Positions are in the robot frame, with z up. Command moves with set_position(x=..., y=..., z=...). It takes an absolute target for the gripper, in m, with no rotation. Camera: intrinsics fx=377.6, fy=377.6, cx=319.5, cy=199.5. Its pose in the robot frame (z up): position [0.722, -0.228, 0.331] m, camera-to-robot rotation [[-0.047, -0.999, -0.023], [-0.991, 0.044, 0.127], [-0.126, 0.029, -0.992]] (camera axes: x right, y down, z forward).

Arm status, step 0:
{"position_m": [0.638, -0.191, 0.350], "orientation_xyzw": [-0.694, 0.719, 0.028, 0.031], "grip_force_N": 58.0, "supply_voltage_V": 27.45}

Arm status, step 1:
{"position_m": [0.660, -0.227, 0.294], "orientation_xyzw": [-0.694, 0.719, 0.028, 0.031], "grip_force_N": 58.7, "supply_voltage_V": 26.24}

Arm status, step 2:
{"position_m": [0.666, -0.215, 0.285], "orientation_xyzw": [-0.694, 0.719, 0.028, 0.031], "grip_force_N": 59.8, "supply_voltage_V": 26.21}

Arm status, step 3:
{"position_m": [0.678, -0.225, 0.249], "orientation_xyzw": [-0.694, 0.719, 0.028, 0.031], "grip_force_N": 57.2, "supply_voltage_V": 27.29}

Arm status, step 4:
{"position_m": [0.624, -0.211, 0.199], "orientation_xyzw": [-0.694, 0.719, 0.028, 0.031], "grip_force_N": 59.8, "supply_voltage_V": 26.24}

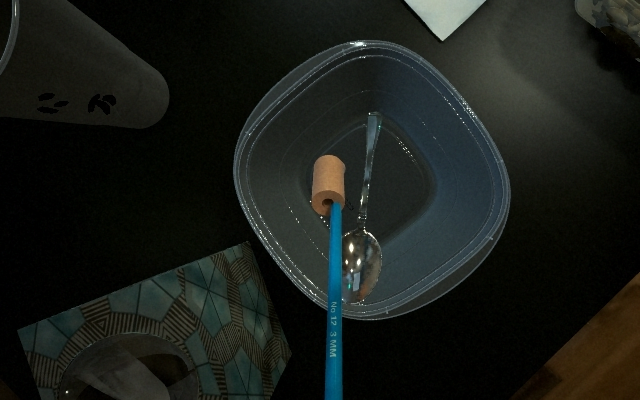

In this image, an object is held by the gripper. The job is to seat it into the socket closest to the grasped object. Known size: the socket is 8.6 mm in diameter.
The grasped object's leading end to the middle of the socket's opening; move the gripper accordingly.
set_position(x=0.626, y=-0.205, z=0.198)
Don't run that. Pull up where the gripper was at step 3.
[0.678, -0.225, 0.249]
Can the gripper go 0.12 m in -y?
set_position(x=0.624, y=-0.331, z=0.199)
